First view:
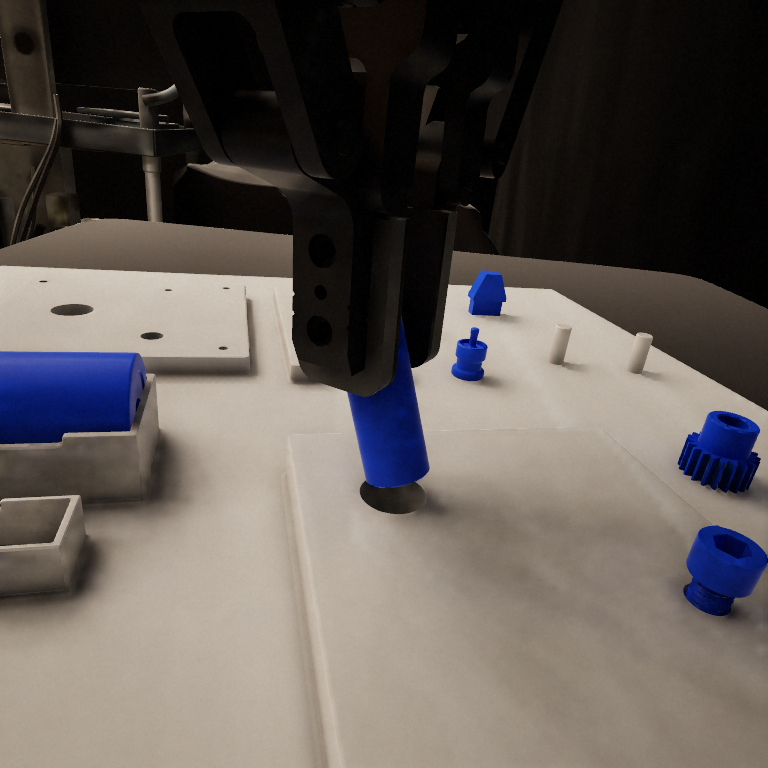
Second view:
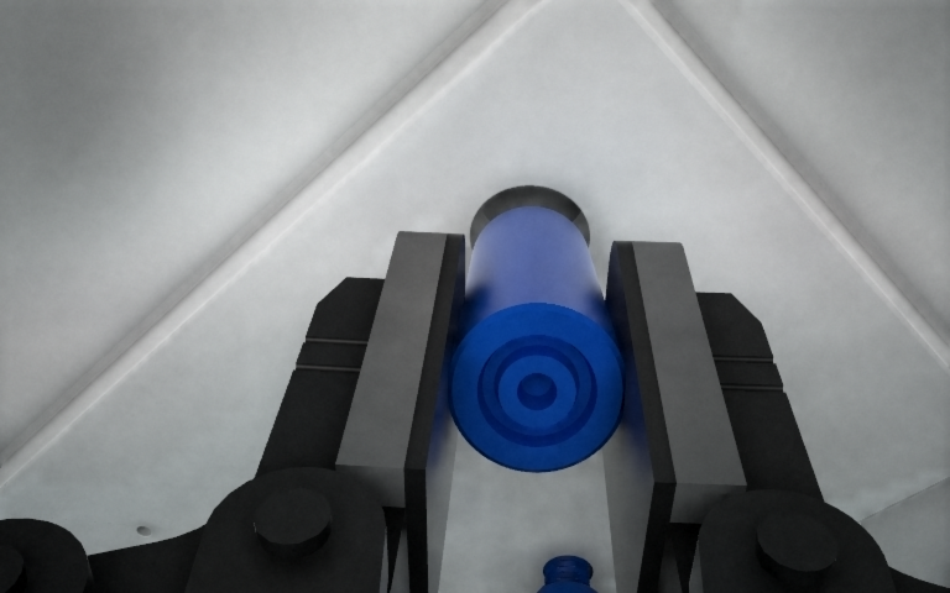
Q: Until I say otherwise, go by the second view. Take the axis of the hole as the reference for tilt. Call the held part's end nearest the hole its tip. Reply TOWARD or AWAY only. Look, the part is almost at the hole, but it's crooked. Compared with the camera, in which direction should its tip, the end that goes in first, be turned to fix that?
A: TOWARD
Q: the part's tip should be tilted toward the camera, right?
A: yes
